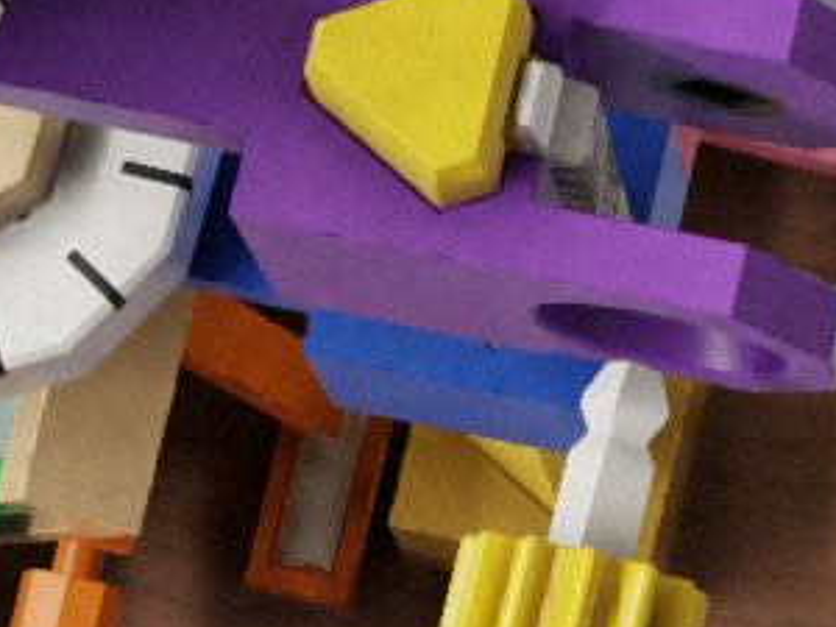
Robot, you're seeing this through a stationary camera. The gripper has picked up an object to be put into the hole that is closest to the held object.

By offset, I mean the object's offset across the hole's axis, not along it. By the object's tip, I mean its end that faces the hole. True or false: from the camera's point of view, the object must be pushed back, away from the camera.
True
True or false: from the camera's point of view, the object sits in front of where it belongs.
True
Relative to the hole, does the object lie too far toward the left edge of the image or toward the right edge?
It lies too far toward the left edge.
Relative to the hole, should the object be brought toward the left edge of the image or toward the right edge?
It should be brought toward the right edge.
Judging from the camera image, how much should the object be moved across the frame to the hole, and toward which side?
2 mm toward the right
